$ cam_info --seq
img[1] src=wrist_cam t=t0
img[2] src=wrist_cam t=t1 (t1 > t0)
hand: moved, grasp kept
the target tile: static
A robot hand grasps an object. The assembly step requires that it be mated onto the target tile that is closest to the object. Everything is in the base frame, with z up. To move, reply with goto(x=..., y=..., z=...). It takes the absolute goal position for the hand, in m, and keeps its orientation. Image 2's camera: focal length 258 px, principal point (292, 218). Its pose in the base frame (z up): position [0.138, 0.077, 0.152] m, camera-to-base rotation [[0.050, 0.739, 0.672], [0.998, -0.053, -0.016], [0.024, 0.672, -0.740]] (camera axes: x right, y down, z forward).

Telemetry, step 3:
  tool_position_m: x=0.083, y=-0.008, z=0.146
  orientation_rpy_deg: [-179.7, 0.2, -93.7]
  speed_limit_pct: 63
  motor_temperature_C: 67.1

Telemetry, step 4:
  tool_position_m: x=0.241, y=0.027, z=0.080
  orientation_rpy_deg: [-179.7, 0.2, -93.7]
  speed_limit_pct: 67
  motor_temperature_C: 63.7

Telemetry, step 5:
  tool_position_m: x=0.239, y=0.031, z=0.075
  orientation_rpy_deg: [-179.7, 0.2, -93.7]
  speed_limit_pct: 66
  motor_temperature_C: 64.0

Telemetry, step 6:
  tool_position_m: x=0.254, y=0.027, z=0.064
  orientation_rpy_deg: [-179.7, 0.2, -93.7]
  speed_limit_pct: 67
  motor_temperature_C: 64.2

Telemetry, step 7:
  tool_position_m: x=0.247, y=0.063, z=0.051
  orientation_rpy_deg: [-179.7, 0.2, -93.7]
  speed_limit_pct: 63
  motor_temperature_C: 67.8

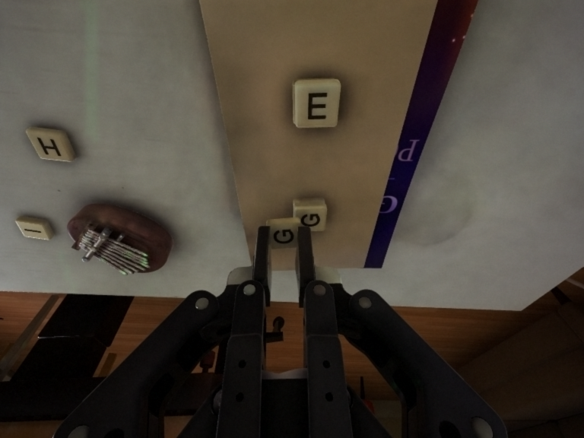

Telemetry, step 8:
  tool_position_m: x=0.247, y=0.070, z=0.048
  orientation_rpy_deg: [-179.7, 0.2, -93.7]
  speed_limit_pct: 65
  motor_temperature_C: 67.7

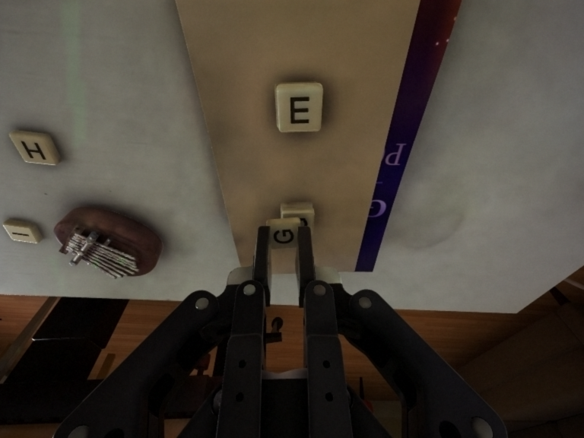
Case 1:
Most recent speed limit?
65%

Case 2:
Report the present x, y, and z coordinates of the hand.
x=0.247, y=0.070, z=0.048
